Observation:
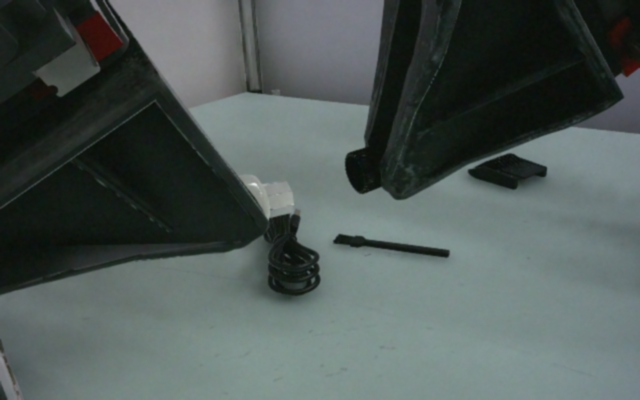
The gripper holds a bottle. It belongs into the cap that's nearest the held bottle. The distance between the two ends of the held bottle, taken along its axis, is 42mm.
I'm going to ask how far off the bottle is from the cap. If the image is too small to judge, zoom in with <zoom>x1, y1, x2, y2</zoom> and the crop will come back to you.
<zoom>200, 100, 380, 280</zoom>
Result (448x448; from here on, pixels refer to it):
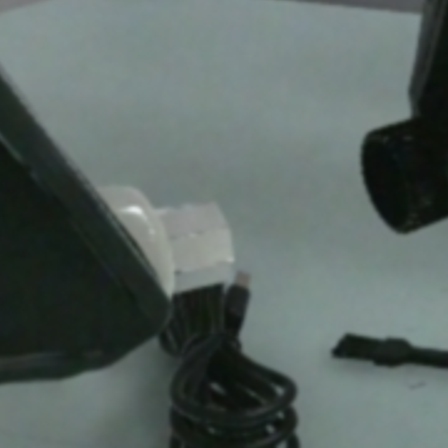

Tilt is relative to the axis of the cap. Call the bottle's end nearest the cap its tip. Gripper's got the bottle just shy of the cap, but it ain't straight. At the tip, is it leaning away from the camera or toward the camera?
Away

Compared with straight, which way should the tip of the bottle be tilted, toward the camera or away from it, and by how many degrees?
Toward the camera, 8°

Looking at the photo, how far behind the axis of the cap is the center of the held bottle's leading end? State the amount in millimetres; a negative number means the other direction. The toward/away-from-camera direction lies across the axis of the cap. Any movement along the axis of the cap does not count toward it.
-0.4

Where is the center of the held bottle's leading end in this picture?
(213, 240)

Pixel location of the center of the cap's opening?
(385, 183)

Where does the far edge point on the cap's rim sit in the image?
(367, 189)

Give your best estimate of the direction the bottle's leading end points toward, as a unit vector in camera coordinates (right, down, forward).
[0.86, -0.19, 0.47]

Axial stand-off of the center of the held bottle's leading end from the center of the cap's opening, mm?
27.7 mm

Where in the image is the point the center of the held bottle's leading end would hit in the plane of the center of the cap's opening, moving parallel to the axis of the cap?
(385, 181)

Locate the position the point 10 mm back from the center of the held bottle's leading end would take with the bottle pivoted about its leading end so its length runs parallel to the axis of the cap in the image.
(147, 263)

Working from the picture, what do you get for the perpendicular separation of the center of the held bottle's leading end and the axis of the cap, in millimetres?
0.5 mm
